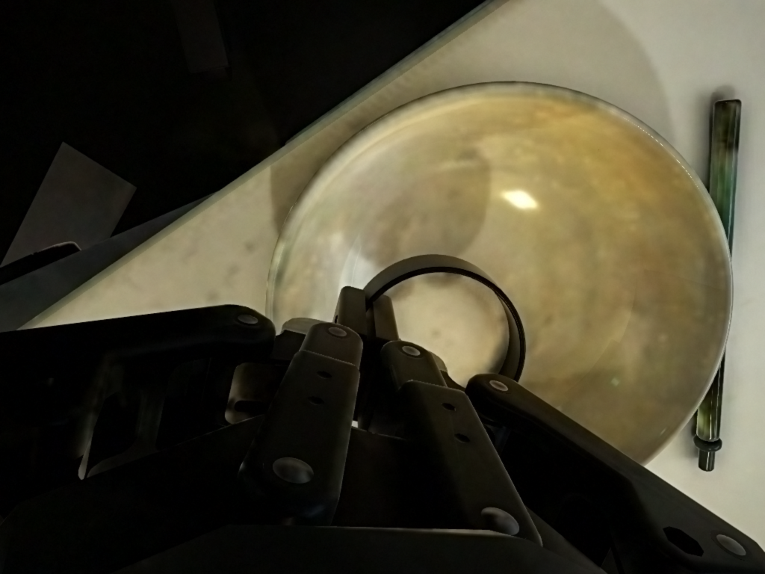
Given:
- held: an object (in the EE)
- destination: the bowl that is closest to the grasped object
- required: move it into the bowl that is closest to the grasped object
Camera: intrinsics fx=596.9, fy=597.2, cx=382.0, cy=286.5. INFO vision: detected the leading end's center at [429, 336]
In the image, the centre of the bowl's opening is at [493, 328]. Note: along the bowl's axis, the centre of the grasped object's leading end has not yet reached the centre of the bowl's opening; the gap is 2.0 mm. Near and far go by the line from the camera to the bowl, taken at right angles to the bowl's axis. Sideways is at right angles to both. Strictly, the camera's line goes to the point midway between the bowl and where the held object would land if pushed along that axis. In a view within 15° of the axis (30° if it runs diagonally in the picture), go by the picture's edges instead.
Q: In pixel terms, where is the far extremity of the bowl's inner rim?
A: [557, 502]

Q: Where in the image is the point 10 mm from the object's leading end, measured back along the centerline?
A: [435, 348]

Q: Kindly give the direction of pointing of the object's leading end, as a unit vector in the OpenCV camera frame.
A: [-0.09, -0.29, 0.95]

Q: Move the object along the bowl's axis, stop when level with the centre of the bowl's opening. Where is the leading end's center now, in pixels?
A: [429, 333]

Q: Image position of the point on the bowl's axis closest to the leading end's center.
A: [495, 330]

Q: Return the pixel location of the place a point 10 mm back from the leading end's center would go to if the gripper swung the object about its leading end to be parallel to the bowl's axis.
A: [433, 349]

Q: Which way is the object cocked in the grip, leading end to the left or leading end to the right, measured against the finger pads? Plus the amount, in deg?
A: 2° left

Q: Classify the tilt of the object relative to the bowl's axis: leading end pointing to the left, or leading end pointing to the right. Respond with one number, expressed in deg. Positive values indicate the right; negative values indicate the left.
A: -4

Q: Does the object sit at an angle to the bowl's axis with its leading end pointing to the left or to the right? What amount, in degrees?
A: 4° left
